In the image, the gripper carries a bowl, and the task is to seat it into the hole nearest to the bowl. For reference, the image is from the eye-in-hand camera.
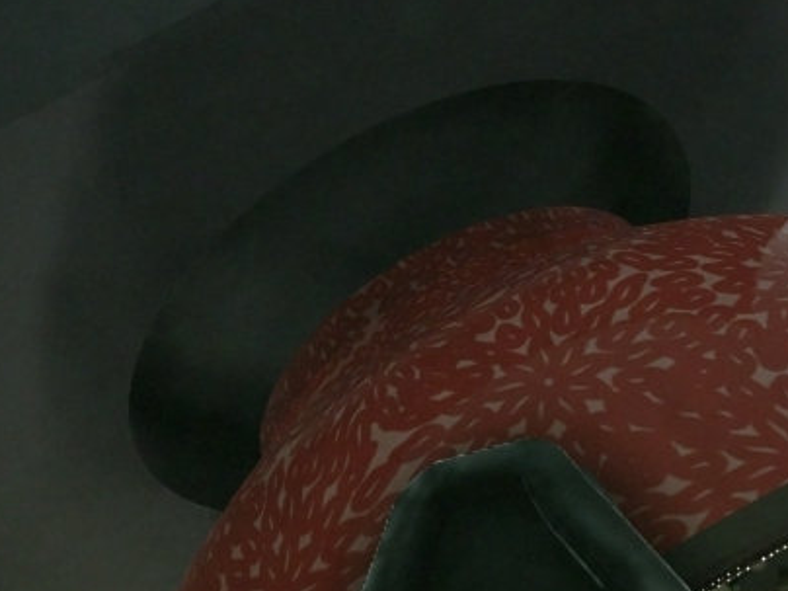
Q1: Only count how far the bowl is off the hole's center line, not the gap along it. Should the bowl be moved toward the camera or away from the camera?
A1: toward the camera
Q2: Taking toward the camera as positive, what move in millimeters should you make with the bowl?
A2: 4.3 mm
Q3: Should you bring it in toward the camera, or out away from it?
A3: In toward the camera
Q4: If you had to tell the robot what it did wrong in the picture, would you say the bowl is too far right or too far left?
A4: I'd say it's too far right.
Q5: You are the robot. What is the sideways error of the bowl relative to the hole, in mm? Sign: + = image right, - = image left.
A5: +0.6 mm
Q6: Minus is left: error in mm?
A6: 0.6 mm
